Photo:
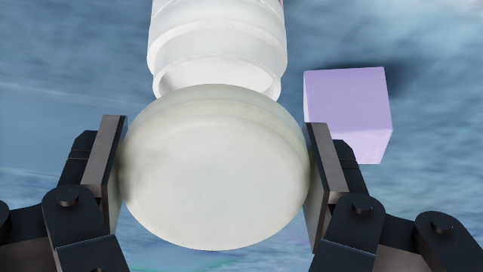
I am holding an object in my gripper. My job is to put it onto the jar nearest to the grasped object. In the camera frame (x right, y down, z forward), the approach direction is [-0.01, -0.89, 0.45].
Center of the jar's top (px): [217, 91]
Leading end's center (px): [215, 160]
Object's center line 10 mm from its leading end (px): [215, 182]
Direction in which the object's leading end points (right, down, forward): [-0.03, -0.61, 0.79]
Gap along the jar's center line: 3.20 cm
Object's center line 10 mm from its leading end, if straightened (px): [214, 191]
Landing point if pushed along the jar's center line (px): [216, 70]
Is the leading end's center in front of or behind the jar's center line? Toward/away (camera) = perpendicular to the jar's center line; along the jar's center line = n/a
In front
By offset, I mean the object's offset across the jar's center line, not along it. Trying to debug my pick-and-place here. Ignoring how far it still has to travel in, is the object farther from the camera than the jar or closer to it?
Closer
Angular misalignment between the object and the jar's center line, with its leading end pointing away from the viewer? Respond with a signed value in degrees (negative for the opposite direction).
26
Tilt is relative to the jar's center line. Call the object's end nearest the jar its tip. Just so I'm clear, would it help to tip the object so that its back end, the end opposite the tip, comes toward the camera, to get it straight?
No
